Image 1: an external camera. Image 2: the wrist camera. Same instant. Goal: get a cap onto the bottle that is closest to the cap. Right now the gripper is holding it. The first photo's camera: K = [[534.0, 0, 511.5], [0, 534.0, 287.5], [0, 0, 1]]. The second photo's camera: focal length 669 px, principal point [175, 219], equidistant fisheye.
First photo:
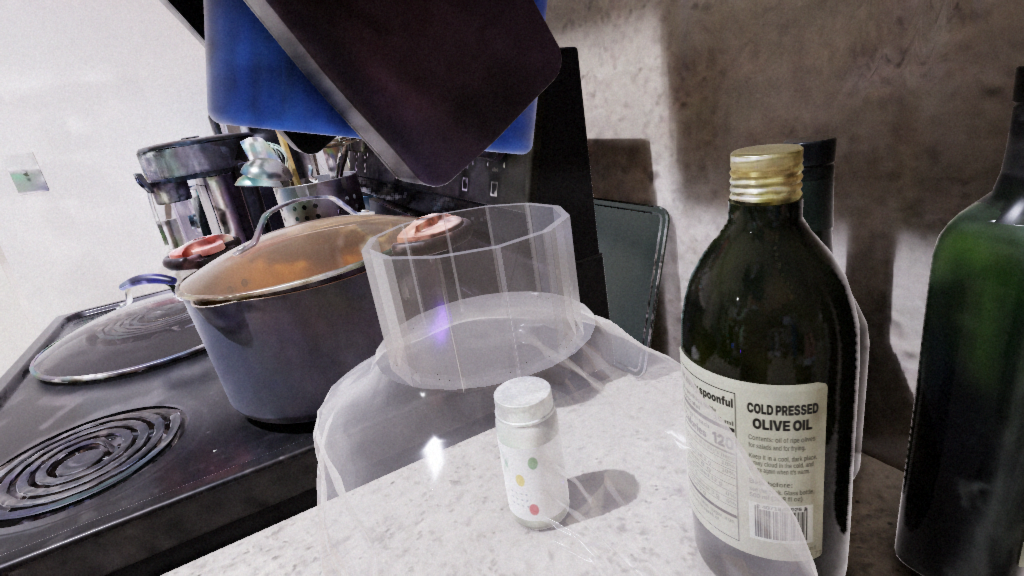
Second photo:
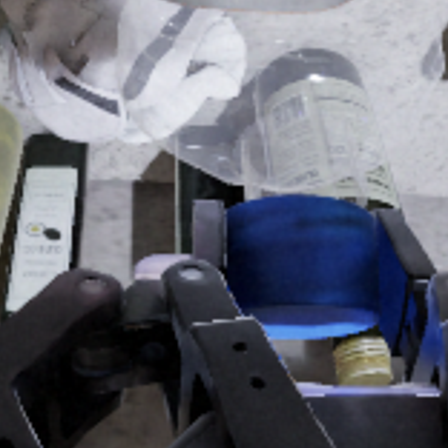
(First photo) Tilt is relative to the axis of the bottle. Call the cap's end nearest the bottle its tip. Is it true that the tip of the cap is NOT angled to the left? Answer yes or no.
no

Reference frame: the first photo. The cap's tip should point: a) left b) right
b

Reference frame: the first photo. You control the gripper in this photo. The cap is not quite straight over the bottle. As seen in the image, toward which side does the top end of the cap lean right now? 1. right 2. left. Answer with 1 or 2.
1

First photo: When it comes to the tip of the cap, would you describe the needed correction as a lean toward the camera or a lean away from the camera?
Away

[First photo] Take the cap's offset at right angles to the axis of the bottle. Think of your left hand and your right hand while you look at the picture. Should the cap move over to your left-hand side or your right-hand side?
It should move over to the right-hand side.

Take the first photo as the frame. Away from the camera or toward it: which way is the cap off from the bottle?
toward

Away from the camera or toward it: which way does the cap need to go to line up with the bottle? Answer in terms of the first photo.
away
